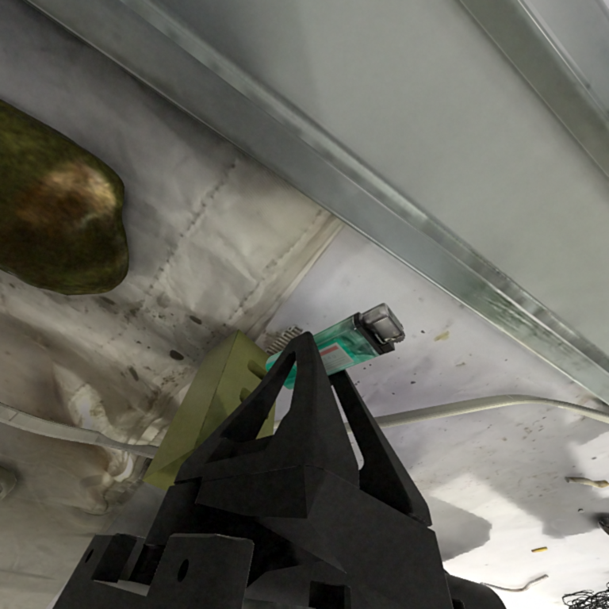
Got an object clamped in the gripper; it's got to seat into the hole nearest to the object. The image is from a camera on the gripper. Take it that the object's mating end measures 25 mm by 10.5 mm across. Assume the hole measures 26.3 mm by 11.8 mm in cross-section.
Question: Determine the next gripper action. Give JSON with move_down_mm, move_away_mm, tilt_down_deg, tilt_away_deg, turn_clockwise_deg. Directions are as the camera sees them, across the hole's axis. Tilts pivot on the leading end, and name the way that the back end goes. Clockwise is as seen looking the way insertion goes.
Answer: {"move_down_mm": 7.3, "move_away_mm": -0.4, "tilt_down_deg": -7, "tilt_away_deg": 12, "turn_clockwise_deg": -3}

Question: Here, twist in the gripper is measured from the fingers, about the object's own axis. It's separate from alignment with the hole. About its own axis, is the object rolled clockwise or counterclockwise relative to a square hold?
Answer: clockwise
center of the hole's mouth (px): (255, 403)
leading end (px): (279, 374)
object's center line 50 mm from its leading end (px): (345, 344)
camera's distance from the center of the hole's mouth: 17.0 cm
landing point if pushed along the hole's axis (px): (250, 393)
